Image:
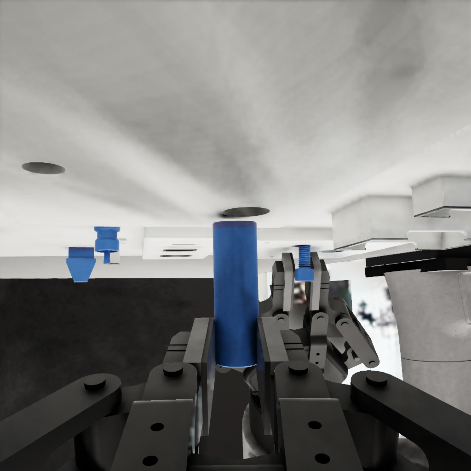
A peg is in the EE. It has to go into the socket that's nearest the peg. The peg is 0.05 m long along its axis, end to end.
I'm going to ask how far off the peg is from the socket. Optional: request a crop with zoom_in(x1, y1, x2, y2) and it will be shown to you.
zoom_in(130, 190, 380, 440)
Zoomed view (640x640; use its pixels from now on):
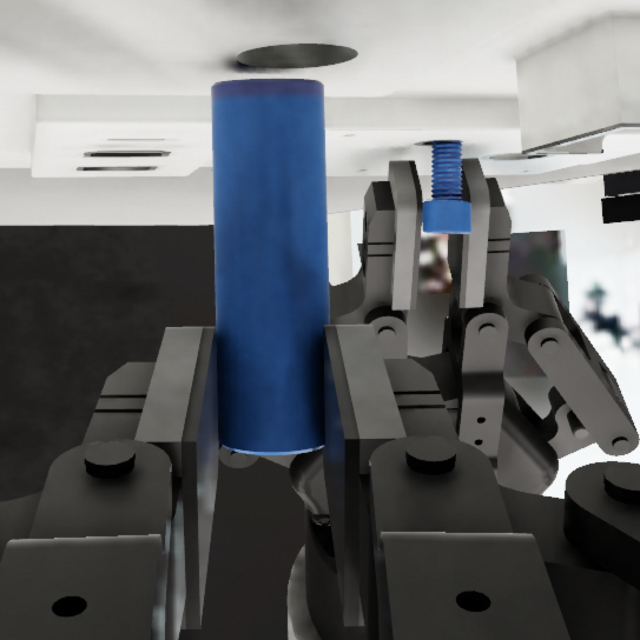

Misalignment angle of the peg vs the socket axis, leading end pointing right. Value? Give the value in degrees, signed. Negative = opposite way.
1

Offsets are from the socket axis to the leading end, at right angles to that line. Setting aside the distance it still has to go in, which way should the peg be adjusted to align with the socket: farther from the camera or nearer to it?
Nearer

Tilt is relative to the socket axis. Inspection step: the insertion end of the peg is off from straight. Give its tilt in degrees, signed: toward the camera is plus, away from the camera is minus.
6°

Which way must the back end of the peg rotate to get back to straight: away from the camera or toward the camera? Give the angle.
Toward the camera, 6°

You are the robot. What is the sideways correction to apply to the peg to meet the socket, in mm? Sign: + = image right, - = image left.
+4.3 mm

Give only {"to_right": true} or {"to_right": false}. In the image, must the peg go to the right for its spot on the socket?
{"to_right": true}
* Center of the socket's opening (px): (297, 57)
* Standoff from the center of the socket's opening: 2.9 mm
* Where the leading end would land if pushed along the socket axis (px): (266, 62)
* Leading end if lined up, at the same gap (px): (298, 77)
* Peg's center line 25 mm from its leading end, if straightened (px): (273, 260)
